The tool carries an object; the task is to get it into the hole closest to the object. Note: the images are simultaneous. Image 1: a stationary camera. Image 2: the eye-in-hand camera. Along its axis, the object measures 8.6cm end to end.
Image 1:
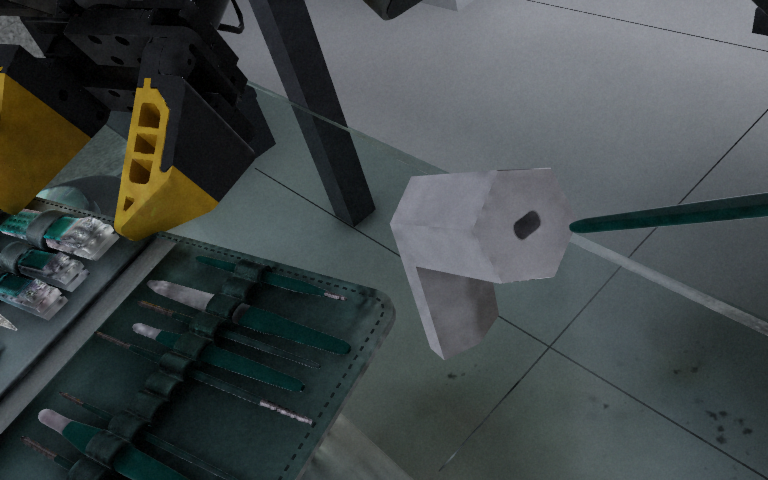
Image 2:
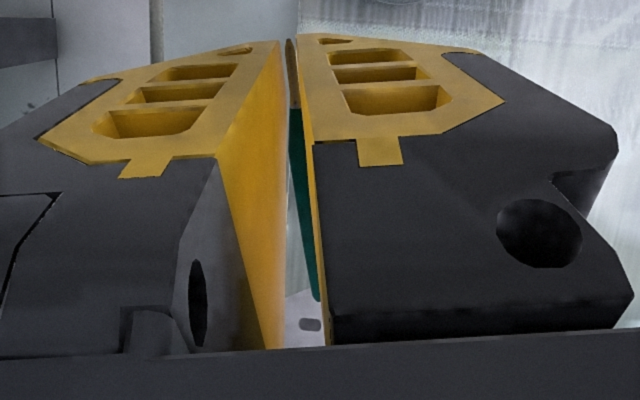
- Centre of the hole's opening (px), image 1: (527, 225)
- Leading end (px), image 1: (571, 227)
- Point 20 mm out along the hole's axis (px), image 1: (590, 228)
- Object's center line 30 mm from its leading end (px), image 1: (725, 208)
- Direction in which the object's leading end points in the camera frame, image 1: [-0.60, 0.08, 0.80]
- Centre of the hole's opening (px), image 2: (310, 324)
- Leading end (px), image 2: (318, 299)
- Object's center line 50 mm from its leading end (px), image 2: (303, 179)
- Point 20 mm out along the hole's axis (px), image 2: (323, 290)
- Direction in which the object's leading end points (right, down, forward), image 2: [0.07, 0.69, 0.72]
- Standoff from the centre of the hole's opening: 14.6 mm
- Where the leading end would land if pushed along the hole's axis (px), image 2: (309, 324)
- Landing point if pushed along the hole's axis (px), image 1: (527, 224)
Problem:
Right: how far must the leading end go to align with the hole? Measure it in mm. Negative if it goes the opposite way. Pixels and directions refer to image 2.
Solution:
+0.2
